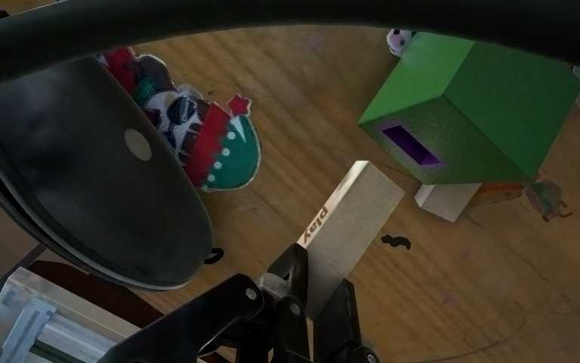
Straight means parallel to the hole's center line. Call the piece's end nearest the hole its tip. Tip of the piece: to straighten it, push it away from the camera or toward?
Away
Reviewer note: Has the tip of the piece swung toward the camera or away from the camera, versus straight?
The tip has swung 4.5° toward the camera.
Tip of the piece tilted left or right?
Right
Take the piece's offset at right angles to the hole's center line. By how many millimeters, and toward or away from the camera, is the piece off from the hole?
13.9 mm away from the camera.
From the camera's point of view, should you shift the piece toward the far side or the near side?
The near side
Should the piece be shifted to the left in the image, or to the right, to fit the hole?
It should be shifted to the right.
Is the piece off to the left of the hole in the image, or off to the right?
It's off to the left.
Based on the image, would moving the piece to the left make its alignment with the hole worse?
Yes
